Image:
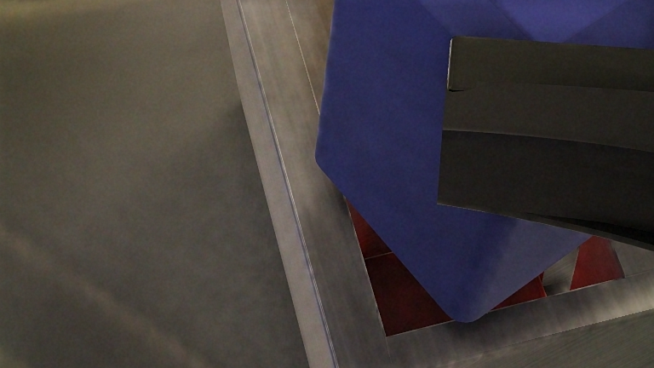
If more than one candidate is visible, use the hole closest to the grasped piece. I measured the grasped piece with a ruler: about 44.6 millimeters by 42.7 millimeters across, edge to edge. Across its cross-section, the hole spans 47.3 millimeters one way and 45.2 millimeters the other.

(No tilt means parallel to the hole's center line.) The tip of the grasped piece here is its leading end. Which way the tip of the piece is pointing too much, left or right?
It points too much to the left.
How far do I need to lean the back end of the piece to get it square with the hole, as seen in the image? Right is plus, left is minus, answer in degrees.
-7.4°
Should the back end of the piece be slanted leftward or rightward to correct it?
It should be slanted leftward.
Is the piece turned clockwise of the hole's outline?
No.
